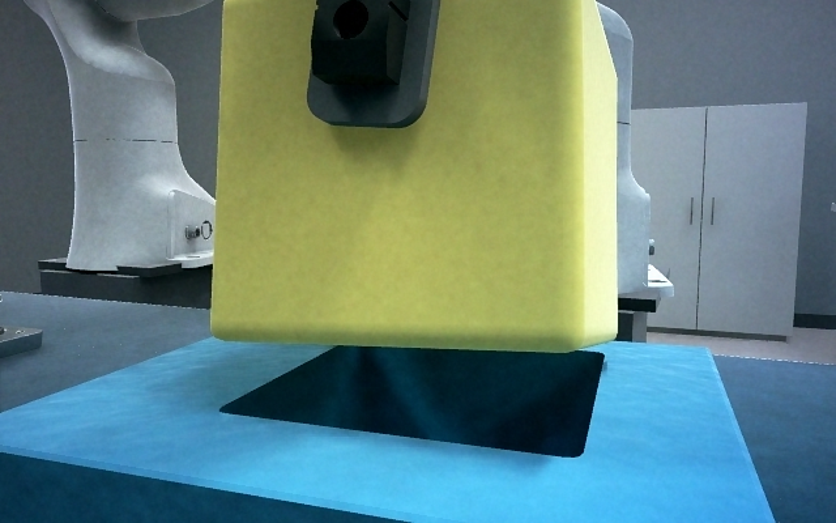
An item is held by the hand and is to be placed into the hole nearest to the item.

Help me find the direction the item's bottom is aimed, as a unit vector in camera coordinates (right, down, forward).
[-0.02, 1.00, -0.09]

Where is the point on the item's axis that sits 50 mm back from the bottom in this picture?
(443, 121)

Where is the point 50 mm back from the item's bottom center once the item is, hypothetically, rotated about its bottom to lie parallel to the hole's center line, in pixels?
(439, 111)

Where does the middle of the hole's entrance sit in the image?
(438, 377)

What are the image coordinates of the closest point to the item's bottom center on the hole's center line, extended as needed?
(438, 335)

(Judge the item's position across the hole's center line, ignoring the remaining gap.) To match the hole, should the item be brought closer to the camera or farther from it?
Farther

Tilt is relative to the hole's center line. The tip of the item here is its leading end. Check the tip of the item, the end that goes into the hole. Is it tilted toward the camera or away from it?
Toward the camera

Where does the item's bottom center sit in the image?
(439, 342)

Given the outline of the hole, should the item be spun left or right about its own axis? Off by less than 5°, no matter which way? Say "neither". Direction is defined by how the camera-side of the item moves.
neither

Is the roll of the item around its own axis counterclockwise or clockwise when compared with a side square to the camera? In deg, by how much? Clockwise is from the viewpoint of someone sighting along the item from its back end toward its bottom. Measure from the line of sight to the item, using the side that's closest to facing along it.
clockwise, 19°

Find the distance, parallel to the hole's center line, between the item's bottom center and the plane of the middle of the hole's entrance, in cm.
1.0 cm
